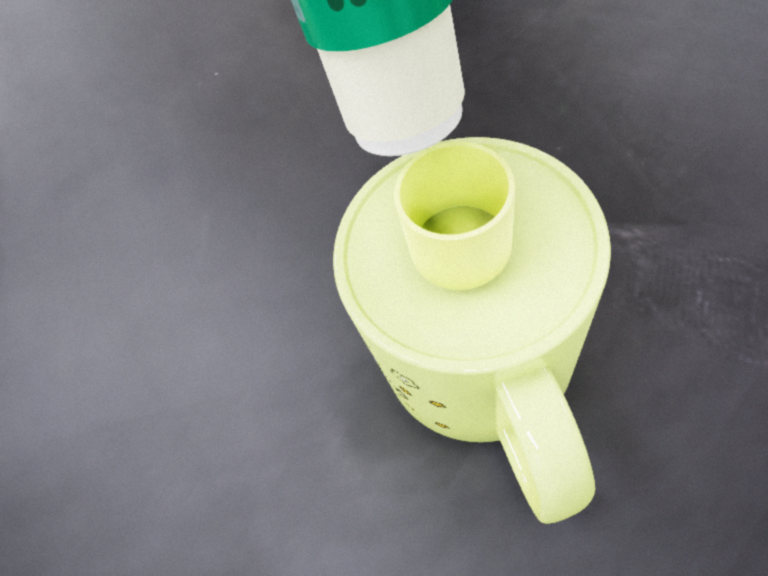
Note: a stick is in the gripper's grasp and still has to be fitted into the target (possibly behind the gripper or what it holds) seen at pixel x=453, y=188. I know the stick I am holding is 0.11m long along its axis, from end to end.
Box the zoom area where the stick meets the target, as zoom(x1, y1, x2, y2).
zoom(270, 0, 640, 370)
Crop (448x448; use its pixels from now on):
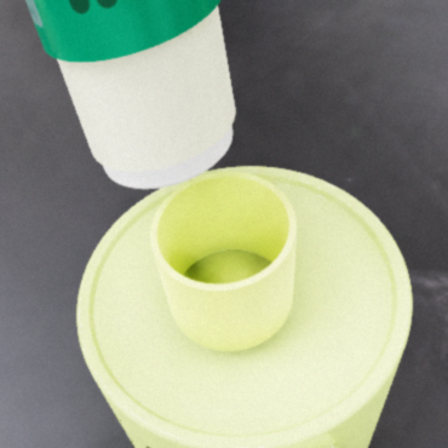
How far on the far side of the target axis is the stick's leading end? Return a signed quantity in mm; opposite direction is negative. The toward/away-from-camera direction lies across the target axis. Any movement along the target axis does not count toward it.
4.8
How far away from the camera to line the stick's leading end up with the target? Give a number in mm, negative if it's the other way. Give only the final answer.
-4.8
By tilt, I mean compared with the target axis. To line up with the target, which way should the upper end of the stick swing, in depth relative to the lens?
Toward the lens
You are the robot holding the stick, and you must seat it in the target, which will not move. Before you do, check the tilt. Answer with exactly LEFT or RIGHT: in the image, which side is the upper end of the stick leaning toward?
LEFT
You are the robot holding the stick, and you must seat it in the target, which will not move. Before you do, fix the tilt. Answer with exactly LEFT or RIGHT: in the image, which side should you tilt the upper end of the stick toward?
RIGHT
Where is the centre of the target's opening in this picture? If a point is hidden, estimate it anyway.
[221, 228]
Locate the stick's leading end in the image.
[167, 150]
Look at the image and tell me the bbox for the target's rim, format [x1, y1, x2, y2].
[156, 176, 289, 283]
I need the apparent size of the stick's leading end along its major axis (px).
133 px
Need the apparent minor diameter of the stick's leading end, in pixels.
70 px
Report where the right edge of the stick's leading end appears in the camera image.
[233, 132]
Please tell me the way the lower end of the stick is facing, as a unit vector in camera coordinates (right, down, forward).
[0.27, 0.64, 0.72]
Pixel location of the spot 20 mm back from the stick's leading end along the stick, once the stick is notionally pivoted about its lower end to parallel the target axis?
[149, 59]
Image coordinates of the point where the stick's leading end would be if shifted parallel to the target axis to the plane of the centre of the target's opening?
[181, 217]
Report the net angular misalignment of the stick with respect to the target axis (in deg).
15°
